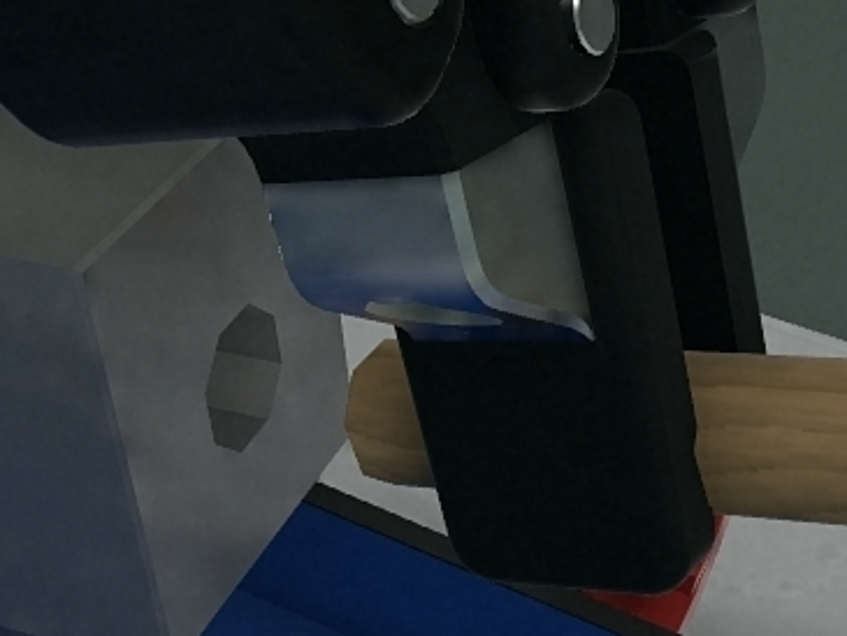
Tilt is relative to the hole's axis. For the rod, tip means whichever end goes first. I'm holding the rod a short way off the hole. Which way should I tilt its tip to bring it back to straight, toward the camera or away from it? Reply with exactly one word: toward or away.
toward
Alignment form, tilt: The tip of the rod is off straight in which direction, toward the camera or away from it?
The tip is off straight by 13.4° away from the camera.
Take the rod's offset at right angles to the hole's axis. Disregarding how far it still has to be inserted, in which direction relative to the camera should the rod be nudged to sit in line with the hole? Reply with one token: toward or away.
away
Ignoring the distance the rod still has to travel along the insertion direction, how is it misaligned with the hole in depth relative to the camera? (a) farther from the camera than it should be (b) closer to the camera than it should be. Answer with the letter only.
b
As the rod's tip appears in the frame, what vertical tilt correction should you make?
Tip tilted up
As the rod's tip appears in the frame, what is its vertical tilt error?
Tip tilted down
